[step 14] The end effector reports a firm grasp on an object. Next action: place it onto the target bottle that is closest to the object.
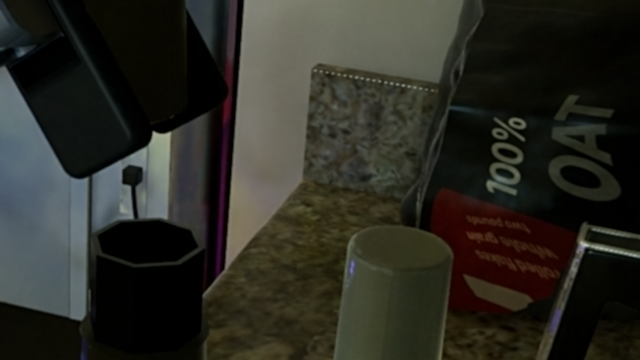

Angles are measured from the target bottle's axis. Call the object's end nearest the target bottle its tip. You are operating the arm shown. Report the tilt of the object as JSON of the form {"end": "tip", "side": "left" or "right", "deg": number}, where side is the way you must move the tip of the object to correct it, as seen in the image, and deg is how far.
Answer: {"end": "tip", "side": "left", "deg": 3.2}
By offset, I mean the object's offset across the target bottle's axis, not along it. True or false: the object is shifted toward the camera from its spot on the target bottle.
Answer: False
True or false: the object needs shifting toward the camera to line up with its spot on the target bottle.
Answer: True
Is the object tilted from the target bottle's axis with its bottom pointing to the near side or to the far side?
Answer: Near side
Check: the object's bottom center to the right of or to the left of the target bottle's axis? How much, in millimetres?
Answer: Left, 7.9 mm
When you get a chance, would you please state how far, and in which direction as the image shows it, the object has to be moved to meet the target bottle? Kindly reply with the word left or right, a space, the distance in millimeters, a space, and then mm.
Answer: right 7.9 mm
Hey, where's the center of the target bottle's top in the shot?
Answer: (147, 241)
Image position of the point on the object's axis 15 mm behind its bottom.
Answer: (112, 39)
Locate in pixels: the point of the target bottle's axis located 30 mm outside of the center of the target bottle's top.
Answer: (151, 118)
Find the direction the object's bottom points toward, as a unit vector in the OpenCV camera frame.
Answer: [-0.02, 0.93, 0.36]
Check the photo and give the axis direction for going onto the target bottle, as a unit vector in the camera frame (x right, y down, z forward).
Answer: [-0.08, 0.92, 0.39]
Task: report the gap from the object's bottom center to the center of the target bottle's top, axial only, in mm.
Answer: 31.8 mm
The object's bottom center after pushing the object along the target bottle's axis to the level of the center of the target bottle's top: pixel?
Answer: (113, 235)
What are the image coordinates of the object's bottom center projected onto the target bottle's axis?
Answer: (151, 111)
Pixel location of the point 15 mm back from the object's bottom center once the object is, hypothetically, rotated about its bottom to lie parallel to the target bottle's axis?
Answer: (116, 40)
